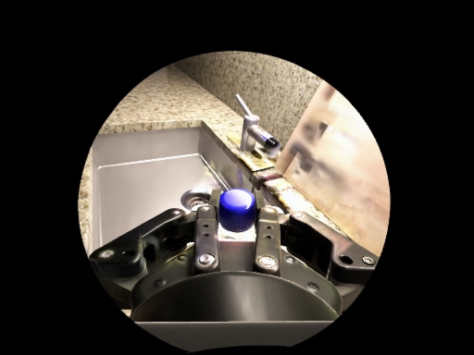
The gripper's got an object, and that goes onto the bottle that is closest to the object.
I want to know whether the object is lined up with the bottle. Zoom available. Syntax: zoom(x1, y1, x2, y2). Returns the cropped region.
zoom(180, 170, 280, 270)
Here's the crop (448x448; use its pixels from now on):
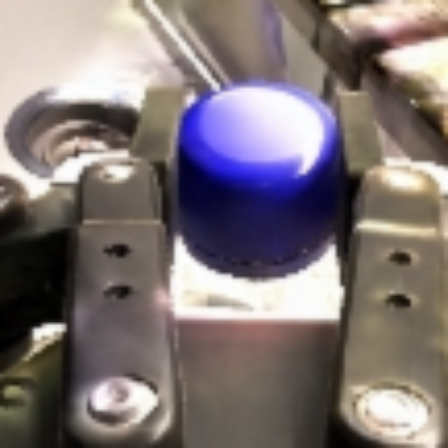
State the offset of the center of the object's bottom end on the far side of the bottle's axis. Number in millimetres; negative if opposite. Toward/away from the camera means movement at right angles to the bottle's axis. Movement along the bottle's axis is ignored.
-3.9
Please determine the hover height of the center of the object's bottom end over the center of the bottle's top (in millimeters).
11.5 mm
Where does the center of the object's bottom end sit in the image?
(257, 220)
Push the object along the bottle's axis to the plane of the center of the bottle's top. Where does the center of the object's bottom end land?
(250, 261)
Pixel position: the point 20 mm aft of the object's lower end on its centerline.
(257, 139)
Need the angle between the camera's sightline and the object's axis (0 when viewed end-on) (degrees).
45°
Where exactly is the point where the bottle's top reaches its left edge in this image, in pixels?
(178, 234)
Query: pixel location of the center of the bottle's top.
(240, 244)
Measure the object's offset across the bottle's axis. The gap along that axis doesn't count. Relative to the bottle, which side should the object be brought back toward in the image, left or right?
Left
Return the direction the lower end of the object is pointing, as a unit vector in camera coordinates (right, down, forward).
[0.01, 0.83, 0.56]
